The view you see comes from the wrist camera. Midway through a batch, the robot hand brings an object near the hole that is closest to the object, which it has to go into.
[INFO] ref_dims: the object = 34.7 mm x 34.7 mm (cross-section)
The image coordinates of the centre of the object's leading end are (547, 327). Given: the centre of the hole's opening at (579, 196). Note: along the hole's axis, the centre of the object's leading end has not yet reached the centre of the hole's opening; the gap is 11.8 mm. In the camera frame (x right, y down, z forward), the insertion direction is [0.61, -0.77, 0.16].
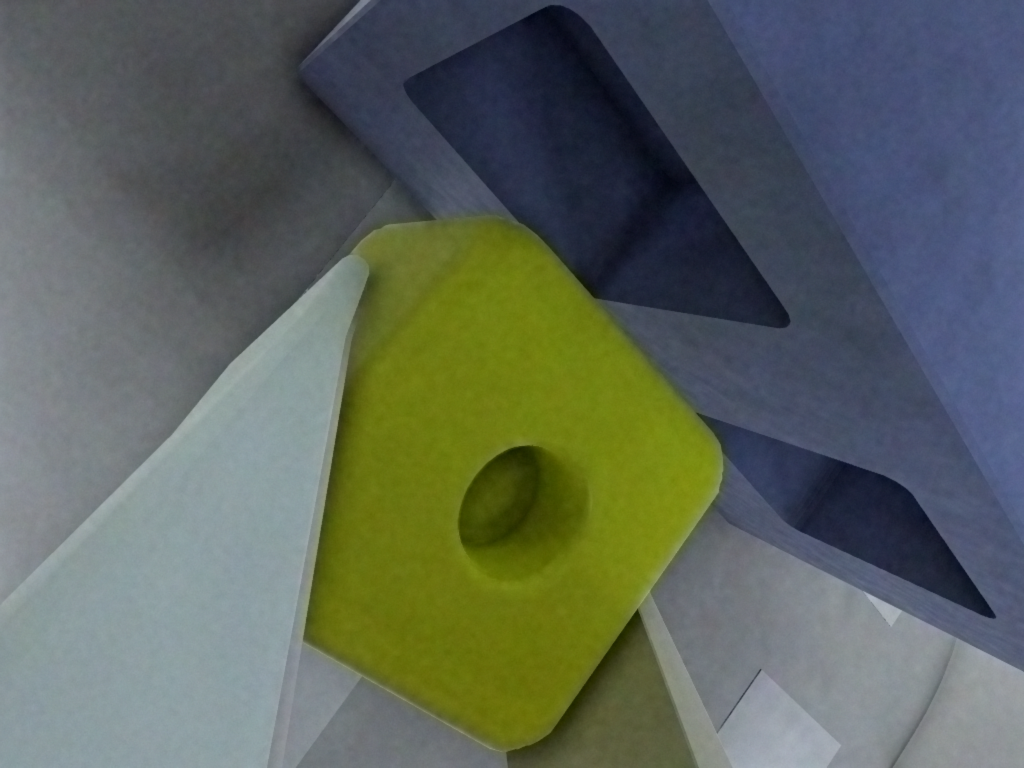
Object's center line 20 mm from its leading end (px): (427, 479)
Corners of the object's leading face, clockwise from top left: (380, 217), (520, 199), (749, 461), (562, 395)
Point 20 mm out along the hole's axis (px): (456, 346)
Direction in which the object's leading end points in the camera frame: [0.61, -0.77, 0.17]
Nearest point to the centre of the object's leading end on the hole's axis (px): (508, 283)
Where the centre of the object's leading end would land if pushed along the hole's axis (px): (614, 244)
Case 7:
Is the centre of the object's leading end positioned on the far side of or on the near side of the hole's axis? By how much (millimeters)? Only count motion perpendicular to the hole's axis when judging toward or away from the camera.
3.7 mm to the far side
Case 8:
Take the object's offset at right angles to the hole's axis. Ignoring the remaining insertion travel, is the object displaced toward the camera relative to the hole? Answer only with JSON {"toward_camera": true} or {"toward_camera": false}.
{"toward_camera": false}
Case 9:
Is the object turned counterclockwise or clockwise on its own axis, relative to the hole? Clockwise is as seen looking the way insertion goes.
Counterclockwise
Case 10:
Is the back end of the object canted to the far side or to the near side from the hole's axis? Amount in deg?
1° to the near side
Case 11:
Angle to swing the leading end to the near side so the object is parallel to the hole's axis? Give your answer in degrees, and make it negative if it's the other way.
1
